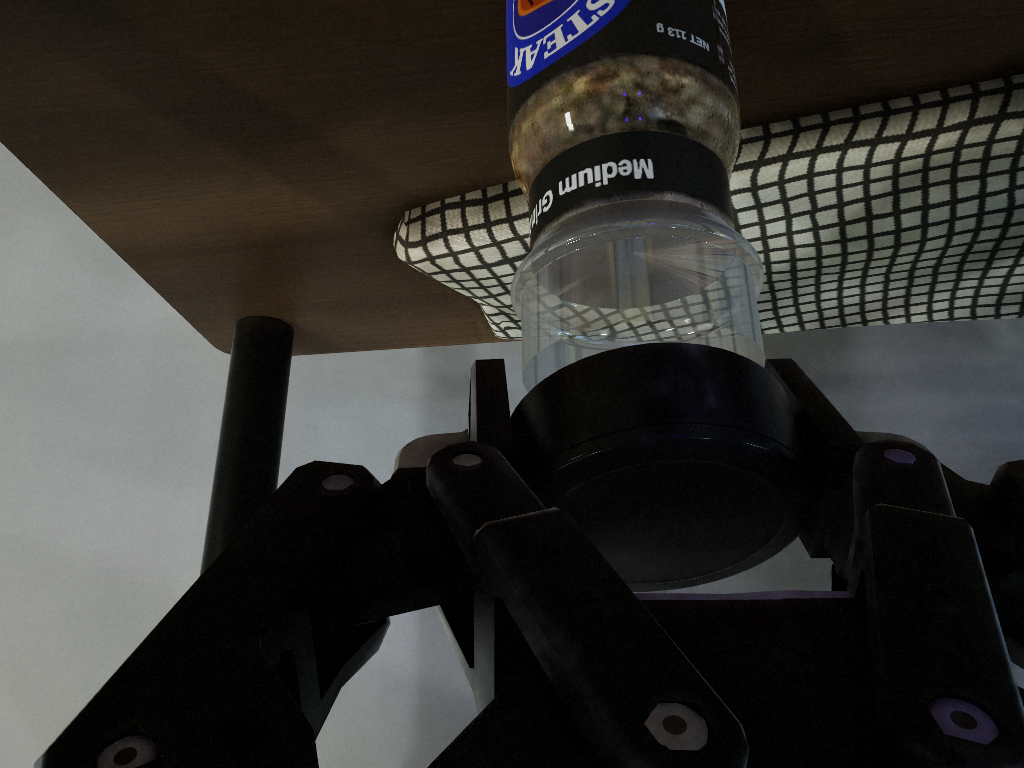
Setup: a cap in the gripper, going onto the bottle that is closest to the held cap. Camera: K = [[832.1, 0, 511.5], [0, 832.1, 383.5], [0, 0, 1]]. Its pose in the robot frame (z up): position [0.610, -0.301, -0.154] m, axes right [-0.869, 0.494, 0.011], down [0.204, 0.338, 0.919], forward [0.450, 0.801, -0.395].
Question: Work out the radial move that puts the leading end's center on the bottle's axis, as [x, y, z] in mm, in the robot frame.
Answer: [2.2, 6.5, 0.0]
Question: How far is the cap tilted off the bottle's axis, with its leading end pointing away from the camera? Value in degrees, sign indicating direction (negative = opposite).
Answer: 16
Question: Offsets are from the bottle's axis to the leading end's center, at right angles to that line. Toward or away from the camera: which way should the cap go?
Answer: Away from the camera
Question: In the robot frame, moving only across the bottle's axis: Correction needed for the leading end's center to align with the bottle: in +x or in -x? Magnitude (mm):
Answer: 2.2 mm +x
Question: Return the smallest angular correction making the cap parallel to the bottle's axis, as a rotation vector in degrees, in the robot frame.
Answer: [-14, 9, 0]
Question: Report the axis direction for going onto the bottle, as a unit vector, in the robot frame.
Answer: [0.00, 0.00, -1.00]
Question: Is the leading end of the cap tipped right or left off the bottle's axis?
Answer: Left
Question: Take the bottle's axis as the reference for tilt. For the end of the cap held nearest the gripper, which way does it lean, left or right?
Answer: right
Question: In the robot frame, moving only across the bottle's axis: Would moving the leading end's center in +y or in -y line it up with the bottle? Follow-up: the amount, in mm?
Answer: 6.5 mm +y
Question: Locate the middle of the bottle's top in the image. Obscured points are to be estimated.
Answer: (635, 300)
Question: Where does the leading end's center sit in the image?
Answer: (645, 435)
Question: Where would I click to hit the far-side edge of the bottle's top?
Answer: (639, 353)
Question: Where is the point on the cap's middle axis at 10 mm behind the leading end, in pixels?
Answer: (652, 481)
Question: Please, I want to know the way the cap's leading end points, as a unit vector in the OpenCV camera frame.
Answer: [-0.03, -0.77, 0.64]
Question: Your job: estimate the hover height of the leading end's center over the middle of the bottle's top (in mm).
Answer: 32.3
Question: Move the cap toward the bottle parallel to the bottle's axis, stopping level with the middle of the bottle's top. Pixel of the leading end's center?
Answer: (633, 283)
